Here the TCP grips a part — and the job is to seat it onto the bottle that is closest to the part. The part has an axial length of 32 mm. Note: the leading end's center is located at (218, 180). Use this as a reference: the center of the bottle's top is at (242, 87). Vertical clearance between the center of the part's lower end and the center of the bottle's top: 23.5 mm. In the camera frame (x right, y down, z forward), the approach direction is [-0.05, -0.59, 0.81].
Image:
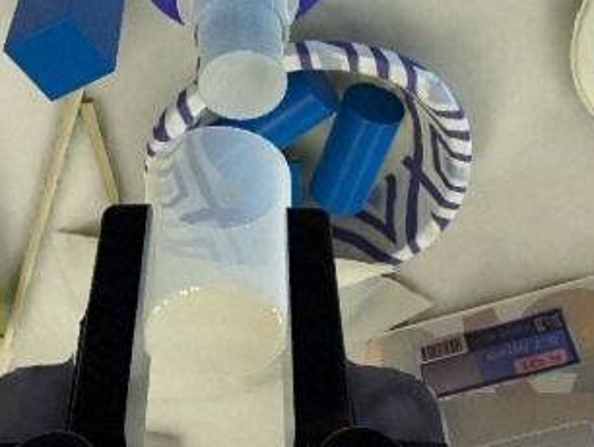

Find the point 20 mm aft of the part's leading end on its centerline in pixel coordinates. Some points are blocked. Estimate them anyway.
(216, 272)
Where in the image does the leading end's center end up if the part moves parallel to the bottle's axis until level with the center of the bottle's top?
(218, 93)
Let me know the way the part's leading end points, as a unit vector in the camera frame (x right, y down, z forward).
[-0.04, -0.57, 0.82]
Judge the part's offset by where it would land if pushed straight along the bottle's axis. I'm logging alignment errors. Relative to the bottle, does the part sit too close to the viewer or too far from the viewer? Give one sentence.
It sits too far from the viewer.
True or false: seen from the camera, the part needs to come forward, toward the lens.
True
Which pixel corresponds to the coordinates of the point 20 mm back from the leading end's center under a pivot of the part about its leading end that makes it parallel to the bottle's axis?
(218, 274)
